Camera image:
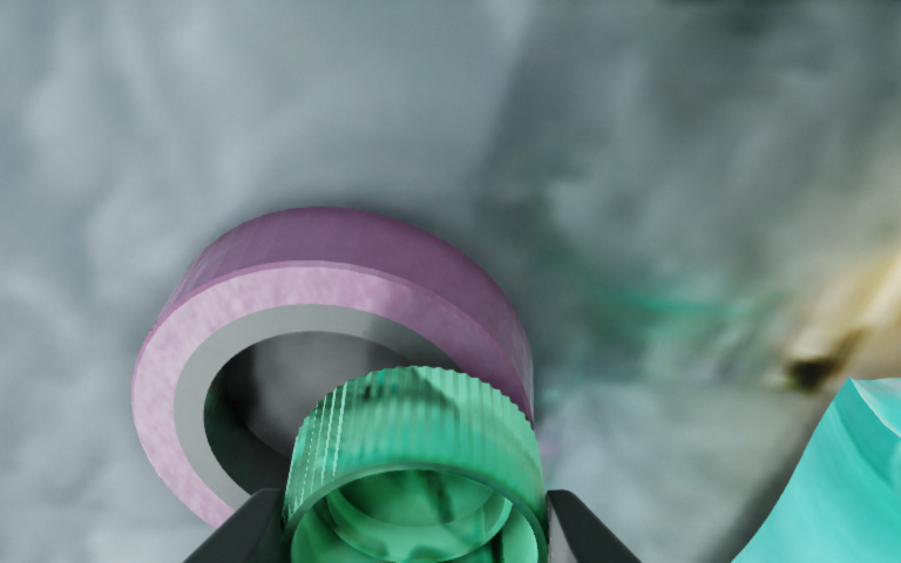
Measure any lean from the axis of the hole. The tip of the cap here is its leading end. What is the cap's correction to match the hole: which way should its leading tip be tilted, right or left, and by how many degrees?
Right, 5 degrees
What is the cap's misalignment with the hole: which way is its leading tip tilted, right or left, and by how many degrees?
Left, 5 degrees
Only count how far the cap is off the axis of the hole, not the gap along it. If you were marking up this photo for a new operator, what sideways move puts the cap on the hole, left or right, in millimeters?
Left, 11.7 mm
